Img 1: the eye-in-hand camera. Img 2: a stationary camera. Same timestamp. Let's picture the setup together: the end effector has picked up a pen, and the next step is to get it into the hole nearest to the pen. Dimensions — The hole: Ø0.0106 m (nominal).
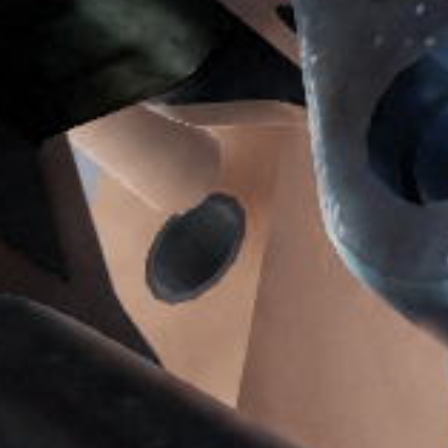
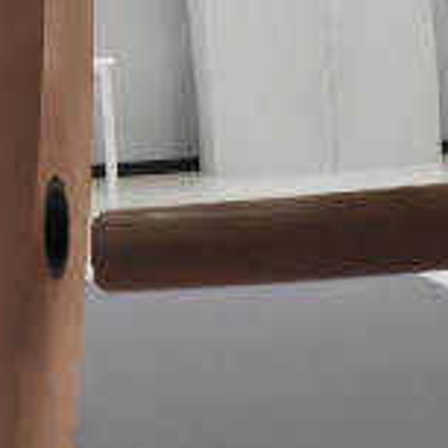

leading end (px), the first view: (192, 176)
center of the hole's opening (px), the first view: (194, 247)
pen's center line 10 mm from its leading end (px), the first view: (126, 123)
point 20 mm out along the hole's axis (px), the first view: (70, 130)
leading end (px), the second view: (96, 252)
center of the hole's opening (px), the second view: (57, 228)
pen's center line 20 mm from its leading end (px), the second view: (272, 241)
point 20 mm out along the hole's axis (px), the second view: (223, 225)
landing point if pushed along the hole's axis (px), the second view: (48, 252)
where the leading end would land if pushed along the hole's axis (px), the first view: (226, 209)

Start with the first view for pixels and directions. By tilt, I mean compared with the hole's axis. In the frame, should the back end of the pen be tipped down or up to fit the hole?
up

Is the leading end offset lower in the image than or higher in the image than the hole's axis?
higher
